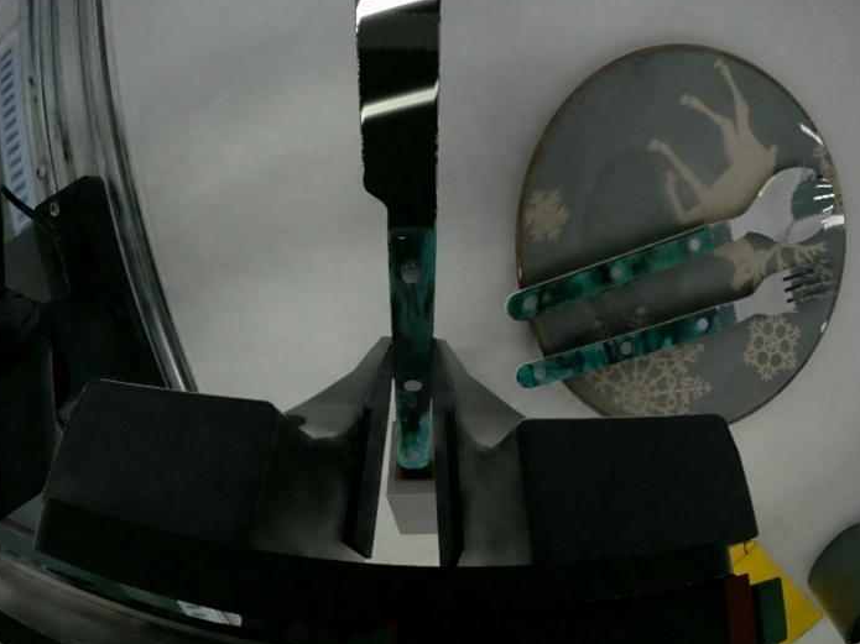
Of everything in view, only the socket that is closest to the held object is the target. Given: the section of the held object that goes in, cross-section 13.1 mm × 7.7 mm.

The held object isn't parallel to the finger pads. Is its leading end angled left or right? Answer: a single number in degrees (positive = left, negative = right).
-1

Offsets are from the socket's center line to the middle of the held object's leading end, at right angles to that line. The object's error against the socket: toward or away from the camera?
Away

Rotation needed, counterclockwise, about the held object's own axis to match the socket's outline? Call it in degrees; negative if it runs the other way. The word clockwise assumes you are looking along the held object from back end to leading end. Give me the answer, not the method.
-1

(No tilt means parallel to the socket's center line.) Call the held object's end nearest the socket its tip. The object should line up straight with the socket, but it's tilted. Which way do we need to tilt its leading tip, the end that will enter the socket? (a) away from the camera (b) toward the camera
b

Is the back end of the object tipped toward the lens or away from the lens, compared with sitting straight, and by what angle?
Toward the lens, 5°

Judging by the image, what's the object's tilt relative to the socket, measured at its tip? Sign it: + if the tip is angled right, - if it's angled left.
-6°

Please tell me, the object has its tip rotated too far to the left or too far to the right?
Too far to the left.

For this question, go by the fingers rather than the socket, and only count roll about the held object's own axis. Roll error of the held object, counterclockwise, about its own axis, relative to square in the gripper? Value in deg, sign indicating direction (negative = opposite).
+2

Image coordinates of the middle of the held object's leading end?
(413, 462)

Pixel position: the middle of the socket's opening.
(415, 470)

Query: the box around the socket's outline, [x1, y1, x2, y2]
[398, 461, 432, 479]

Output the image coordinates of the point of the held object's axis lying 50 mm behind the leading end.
(413, 393)

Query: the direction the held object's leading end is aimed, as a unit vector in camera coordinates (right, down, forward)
[0.00, 0.75, 0.66]

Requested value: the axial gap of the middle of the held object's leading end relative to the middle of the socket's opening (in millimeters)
5.4 mm

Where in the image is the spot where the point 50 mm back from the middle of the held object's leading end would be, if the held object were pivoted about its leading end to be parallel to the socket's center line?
(396, 387)

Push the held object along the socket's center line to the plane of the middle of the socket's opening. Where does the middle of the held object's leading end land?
(415, 468)
